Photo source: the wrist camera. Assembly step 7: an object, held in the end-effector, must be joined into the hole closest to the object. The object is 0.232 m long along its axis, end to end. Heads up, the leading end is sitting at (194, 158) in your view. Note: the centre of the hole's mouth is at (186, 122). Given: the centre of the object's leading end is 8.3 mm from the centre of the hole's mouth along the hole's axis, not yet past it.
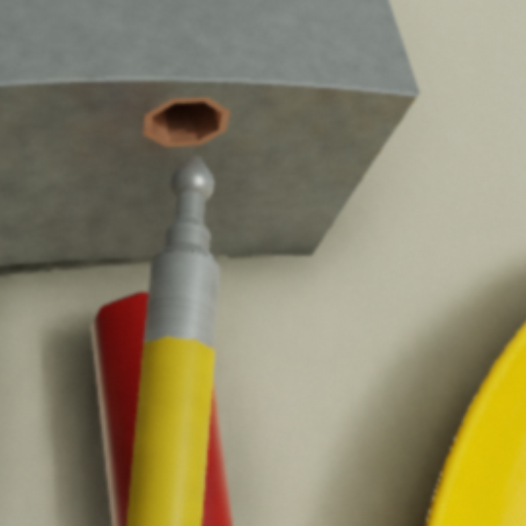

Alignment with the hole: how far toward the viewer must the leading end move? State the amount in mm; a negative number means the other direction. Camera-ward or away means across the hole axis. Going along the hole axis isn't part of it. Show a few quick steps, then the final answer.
Leading end at (194, 158), hole at (186, 122)
Gap along the axis ≈ 8.3 mm
Pushed straight in, it lands at (186, 112)
Its miss has a component of 9.9 px toward the viewer
Scale that way ≈ 3.93 px/mm
Offset = 9.9 / 3.93 = 2.5 mm
So: -2.5

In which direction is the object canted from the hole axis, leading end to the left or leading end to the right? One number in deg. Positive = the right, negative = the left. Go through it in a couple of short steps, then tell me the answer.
Leading end at (194, 158)
30 mm back along its center line: (178, 349)
If it were straight, that would be at (227, 348)
The difference has a component of 48.2 px to the left
At about 7.86 px/mm, that's 48.2 / 7.86 = 6.1 mm
Its rear end leans asin(6.1 / 30) = 12° that way, so its leading end points to the right
So: 12
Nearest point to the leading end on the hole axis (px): (194, 167)
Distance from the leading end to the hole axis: 2.5 mm
